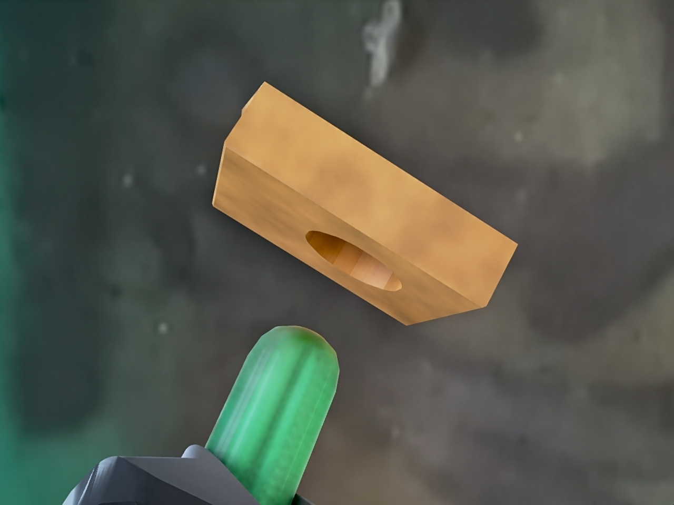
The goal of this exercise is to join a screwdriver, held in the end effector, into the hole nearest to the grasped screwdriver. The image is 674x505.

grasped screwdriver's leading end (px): (308, 333)
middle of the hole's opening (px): (352, 261)
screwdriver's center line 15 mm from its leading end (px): (280, 399)
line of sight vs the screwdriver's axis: 71°
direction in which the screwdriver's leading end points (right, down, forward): [0.36, -0.83, 0.43]

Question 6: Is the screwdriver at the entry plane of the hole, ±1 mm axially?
no
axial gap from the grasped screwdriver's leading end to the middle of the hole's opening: 18.4 mm
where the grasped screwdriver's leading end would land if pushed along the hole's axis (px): (351, 260)

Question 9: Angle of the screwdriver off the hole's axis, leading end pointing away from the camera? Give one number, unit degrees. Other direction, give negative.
11

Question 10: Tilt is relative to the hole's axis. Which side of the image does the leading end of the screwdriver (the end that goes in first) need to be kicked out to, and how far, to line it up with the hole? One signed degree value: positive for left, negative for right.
-6°

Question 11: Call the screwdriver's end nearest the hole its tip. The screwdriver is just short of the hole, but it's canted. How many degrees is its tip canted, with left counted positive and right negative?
+6°
